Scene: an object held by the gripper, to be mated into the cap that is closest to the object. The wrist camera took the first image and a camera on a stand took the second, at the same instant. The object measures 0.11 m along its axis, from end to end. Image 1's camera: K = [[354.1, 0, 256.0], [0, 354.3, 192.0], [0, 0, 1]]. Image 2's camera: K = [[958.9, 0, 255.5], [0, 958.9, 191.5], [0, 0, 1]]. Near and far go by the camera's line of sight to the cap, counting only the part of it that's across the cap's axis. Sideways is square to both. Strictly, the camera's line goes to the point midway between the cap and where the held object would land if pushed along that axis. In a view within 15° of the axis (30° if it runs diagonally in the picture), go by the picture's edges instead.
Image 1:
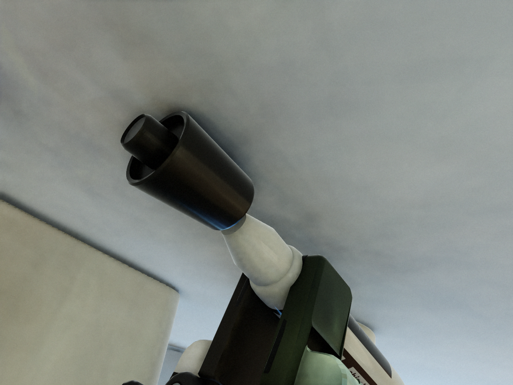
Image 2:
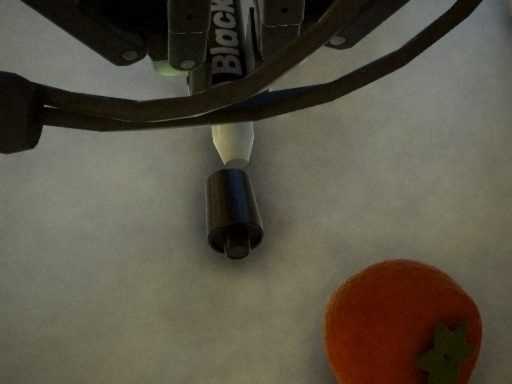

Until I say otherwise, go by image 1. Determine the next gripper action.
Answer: Tilt the object's rear end 11° toward the top of the picture and 6° further from the camera, pivoting on its leading end. Shift the object 3.6 mm toward the top of the picture and 2.3 mm nearer to the camera. Then guide it straight in.
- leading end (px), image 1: (233, 223)
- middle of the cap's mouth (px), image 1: (230, 203)
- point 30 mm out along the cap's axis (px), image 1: (296, 253)
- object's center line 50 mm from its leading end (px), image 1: (320, 319)
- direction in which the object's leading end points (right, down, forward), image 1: [-0.54, -0.68, -0.49]
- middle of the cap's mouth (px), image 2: (227, 182)
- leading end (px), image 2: (236, 163)
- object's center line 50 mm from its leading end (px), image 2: (221, 42)
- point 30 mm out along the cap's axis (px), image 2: (218, 117)
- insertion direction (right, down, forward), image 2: [0.13, 0.79, -0.60]
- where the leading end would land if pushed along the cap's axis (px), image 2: (238, 177)
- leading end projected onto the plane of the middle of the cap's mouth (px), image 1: (217, 211)
